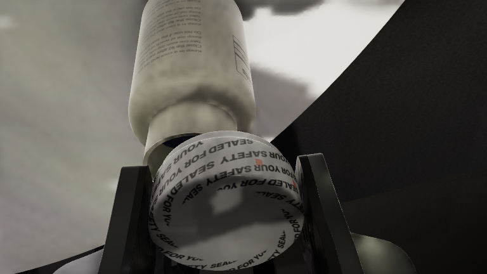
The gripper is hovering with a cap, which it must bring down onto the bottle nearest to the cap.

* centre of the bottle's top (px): (193, 166)
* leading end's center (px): (224, 179)
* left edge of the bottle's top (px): (142, 167)
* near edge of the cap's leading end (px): (225, 129)
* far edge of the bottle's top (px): (195, 194)
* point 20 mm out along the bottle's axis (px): (193, 219)
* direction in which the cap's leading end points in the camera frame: [-0.09, -0.64, 0.76]
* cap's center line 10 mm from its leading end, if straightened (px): (226, 210)
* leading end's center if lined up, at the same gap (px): (193, 202)
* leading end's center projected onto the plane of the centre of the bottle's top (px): (222, 142)

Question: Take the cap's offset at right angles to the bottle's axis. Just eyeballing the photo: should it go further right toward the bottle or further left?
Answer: It should go further left.

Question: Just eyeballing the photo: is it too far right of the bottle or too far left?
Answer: It's too far right.

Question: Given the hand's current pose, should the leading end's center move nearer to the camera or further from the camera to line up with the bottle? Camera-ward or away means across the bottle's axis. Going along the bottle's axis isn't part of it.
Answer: further

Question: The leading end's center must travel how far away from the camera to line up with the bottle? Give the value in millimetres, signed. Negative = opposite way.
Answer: 11

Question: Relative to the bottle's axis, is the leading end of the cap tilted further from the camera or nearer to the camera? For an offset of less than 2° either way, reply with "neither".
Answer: further
